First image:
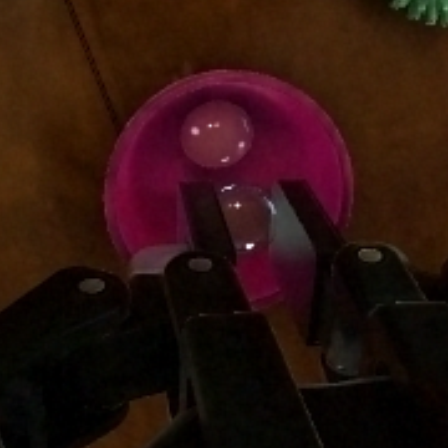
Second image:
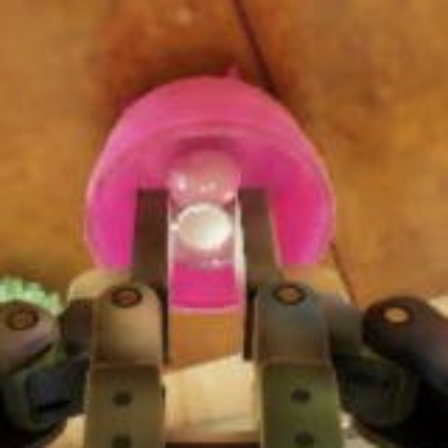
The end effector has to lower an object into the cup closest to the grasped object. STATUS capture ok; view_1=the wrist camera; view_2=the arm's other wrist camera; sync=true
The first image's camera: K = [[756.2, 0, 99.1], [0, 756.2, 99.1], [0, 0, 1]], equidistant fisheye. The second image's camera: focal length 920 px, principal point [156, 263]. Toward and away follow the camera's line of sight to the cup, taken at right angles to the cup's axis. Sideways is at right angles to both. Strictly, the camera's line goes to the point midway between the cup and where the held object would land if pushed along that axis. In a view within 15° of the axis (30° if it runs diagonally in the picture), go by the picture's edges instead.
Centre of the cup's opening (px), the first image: [231, 199]
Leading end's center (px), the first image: [238, 213]
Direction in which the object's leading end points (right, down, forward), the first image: [-0.01, -0.34, 0.94]
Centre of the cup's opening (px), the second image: [209, 229]
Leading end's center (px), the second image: [205, 227]
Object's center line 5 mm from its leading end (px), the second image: [205, 238]
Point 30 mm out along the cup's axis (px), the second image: [218, 325]
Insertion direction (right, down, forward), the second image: [-0.02, -0.70, 0.72]
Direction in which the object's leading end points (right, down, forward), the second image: [0.03, -0.53, 0.84]
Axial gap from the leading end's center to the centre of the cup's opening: 2.3 mm
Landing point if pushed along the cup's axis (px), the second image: [204, 221]
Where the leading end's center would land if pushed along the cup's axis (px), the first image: [236, 210]
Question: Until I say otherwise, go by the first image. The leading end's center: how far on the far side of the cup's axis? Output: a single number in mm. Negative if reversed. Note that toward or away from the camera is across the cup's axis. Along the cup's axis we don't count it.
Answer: 3.1
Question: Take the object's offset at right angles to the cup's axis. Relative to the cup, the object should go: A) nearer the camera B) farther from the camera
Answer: A
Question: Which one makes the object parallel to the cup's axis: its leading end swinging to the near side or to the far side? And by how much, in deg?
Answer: Far side, 12°
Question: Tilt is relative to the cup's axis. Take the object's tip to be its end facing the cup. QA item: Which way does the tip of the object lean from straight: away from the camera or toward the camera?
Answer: The tip leans 12° toward the camera.
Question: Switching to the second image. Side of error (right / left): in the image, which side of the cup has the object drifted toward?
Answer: Left
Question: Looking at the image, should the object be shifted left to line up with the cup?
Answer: No
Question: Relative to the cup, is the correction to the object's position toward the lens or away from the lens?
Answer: Away from the lens
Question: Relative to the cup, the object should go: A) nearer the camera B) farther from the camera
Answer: B
